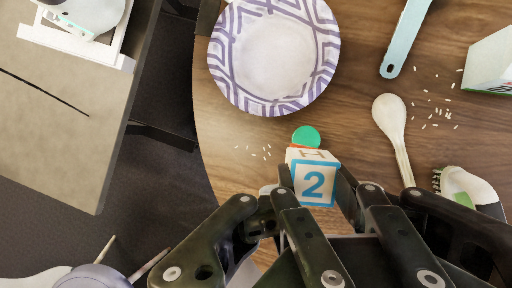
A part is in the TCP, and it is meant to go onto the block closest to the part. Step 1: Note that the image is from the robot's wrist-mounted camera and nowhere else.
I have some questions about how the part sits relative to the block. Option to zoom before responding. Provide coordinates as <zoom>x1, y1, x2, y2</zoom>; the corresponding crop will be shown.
<zoom>240, 120, 340, 220</zoom>
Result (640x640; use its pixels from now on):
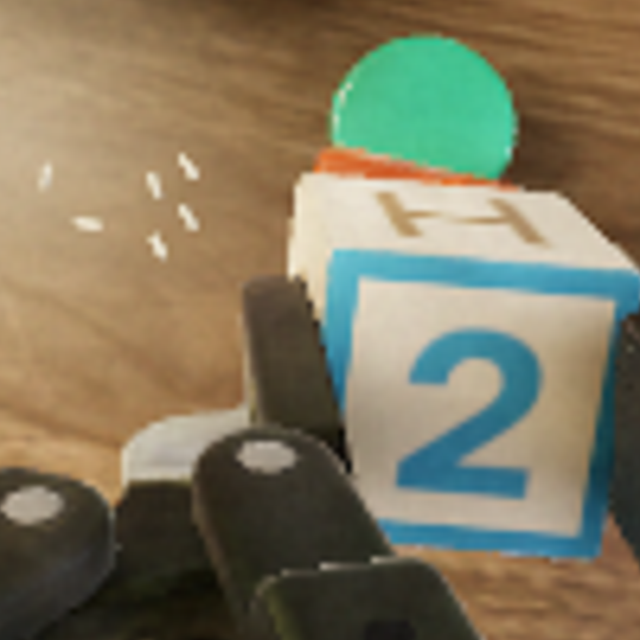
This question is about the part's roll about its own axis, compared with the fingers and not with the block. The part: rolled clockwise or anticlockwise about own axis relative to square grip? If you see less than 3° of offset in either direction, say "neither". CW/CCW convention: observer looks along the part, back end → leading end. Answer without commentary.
clockwise
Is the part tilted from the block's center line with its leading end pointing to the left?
yes
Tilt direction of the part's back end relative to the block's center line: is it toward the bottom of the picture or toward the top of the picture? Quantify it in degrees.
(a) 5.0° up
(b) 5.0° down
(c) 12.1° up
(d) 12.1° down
d
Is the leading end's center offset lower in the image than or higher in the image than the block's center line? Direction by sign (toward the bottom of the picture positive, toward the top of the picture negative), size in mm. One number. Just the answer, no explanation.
0.6
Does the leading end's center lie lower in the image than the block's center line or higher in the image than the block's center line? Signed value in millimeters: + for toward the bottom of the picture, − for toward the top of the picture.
0.6
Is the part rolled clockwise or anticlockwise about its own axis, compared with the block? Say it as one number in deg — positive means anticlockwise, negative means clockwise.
7.7
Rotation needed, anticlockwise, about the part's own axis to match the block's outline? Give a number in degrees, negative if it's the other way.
-7.7
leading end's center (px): (414, 308)
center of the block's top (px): (410, 293)
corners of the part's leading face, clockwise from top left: (297, 170), (564, 191), (526, 440), (269, 420)
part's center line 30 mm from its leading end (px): (468, 408)
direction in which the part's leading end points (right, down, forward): [0.02, -0.23, 0.97]
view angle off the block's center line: 6.4°
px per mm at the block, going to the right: 8.3
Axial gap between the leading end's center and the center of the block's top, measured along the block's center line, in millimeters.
Unclear when looking along the axis: probably 1 to 21 mm. A look from the side would settle it.
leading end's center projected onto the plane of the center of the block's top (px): (411, 298)
